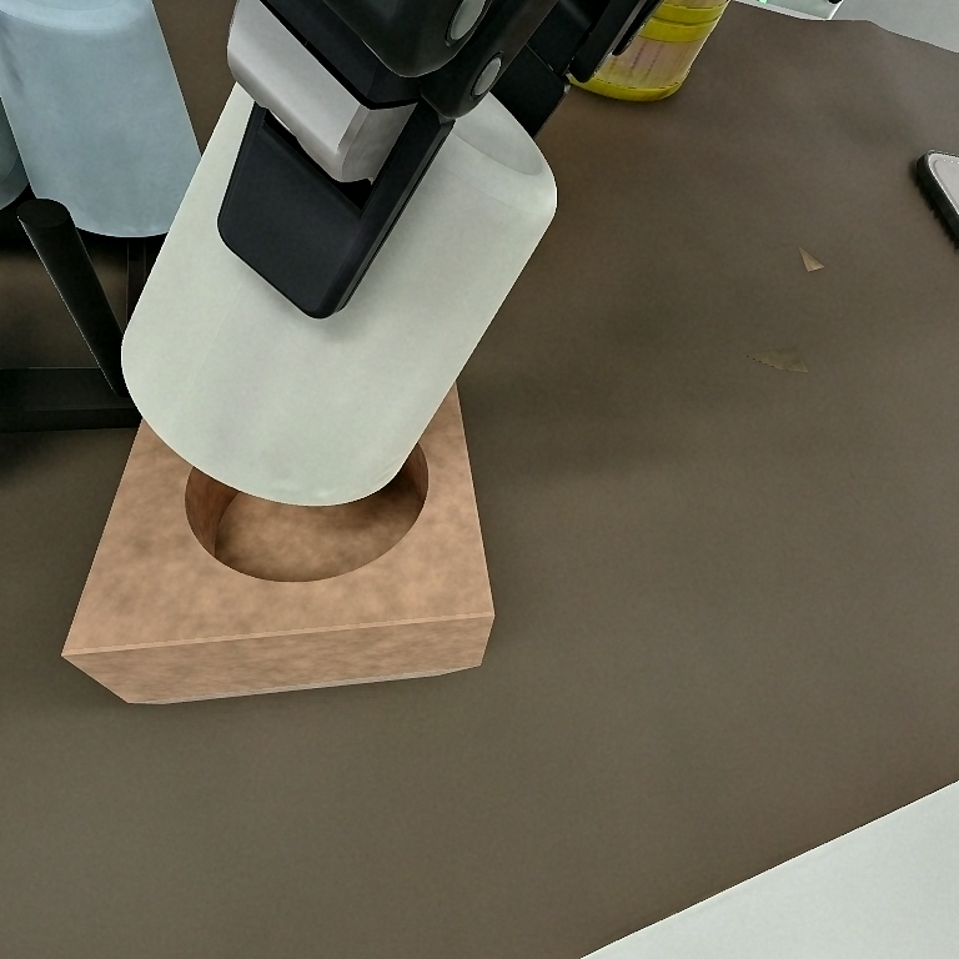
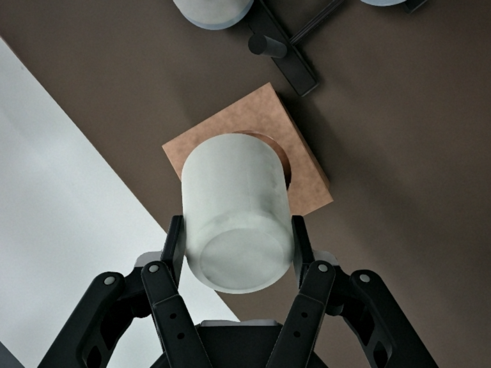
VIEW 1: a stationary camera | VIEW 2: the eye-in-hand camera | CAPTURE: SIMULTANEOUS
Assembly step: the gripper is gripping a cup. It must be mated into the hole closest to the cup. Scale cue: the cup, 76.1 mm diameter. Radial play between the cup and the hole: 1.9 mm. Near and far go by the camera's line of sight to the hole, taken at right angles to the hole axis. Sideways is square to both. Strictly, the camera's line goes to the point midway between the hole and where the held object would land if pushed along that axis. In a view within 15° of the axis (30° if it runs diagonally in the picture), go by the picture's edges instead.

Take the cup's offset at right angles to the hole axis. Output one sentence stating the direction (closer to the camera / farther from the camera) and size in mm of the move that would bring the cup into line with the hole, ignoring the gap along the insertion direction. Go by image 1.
Move it 3.6 mm farther from the camera.
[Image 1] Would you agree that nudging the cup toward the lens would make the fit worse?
Yes
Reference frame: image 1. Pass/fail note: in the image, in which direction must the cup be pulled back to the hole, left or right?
Right
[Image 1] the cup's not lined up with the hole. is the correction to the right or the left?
to the right
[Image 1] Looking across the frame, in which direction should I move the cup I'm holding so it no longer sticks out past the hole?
To the right.
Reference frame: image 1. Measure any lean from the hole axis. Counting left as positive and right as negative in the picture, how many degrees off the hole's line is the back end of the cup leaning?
-28°
